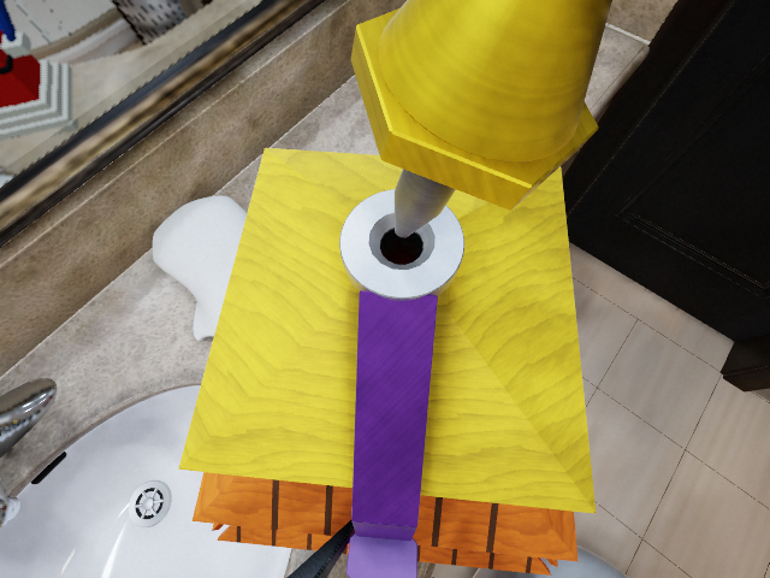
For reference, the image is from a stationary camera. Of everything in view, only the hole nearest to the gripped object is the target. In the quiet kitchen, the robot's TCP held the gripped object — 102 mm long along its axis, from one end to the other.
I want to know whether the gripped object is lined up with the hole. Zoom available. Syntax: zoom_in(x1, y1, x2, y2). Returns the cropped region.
zoom_in(320, 120, 490, 290)
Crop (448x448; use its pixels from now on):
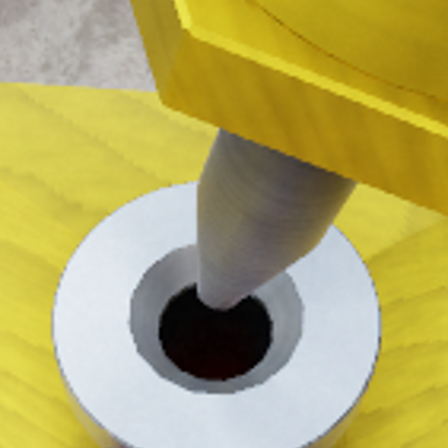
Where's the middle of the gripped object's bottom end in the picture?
(217, 290)
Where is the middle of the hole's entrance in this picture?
(216, 315)
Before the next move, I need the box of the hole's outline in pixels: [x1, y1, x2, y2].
[136, 246, 296, 387]
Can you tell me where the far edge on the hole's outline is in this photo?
(219, 246)
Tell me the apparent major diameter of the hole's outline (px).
161 px
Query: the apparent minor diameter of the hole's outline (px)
141 px
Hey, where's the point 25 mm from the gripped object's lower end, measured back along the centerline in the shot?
(330, 75)
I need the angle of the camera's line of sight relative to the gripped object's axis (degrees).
36 degrees
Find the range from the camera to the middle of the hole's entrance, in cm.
9.1 cm
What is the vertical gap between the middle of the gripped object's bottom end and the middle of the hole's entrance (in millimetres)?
7.5 mm
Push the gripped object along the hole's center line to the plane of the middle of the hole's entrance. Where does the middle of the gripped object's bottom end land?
(215, 334)
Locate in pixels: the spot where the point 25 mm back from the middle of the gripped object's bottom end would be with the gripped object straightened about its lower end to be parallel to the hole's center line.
(229, 73)
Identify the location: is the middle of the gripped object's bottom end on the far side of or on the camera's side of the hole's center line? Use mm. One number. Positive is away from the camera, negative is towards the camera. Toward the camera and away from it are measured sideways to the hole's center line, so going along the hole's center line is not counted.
-1.9
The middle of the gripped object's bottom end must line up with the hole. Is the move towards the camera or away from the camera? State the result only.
Away
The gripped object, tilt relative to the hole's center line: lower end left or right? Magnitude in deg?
Left, 14 degrees
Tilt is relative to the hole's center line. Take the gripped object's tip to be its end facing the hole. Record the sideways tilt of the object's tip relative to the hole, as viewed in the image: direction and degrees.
Left, 14°
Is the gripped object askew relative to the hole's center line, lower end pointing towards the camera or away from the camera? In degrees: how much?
Towards, 2 degrees
